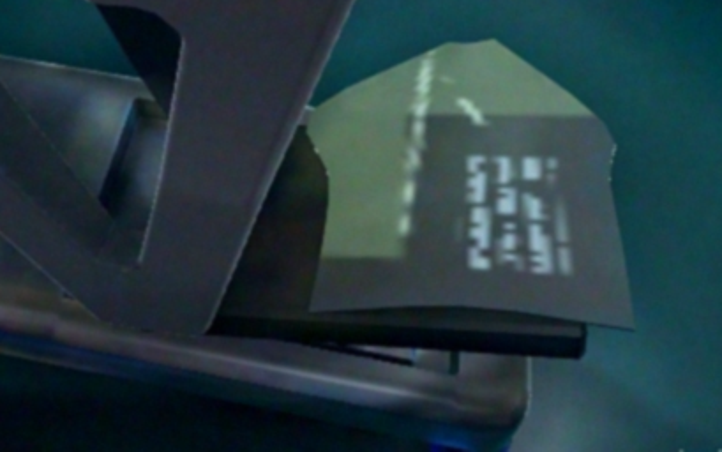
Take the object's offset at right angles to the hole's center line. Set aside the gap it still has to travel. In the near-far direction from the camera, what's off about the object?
It's too near the camera.
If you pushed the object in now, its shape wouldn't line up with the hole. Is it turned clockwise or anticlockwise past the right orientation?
It's turned anticlockwise past it.
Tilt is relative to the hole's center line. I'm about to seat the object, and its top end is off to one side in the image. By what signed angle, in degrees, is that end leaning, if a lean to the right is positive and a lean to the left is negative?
-11.1°
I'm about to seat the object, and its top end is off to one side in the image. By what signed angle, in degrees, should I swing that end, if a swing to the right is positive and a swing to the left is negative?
11.1°
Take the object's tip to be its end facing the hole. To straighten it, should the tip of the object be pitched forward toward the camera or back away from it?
The tip should be pitched back away from the camera.
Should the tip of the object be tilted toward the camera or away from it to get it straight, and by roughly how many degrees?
Away from the camera, 12.5°
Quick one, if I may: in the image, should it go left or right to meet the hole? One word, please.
left
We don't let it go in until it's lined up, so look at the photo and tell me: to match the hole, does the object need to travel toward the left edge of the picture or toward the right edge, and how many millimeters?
Toward the left edge, 11.8 mm
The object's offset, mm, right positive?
11.8 mm
